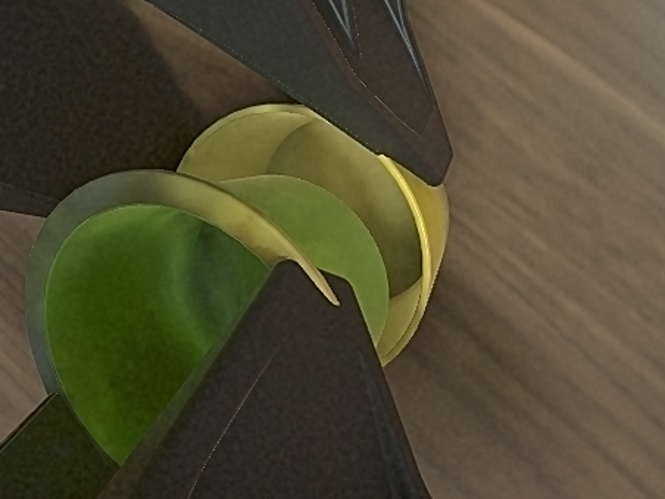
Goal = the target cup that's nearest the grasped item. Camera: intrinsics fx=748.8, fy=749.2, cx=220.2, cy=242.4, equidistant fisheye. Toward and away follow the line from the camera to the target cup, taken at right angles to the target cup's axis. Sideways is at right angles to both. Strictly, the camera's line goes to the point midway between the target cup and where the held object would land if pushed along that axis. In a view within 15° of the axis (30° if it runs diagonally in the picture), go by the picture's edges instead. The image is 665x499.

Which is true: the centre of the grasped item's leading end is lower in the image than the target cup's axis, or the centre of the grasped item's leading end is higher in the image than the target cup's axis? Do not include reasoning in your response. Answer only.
Lower
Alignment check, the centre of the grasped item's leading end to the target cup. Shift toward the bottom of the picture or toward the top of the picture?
Up
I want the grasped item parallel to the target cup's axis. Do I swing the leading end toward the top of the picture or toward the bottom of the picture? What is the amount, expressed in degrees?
Down, 1°
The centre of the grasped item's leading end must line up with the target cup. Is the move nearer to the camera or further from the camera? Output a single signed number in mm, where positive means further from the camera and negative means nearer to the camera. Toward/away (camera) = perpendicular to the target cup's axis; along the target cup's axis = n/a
-3
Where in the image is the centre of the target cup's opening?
(287, 253)
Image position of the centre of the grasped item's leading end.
(285, 282)
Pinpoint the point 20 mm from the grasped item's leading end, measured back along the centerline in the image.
(226, 327)
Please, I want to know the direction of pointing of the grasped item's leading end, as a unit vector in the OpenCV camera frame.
[0.52, -0.31, 0.80]
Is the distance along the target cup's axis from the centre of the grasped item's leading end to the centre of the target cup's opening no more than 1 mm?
Yes
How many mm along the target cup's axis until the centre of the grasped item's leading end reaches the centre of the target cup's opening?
1 mm
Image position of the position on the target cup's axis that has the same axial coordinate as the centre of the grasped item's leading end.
(285, 254)
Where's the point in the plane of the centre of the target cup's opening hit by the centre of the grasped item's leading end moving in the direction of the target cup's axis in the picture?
(286, 280)
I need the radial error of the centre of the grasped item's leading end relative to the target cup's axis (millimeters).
5 mm
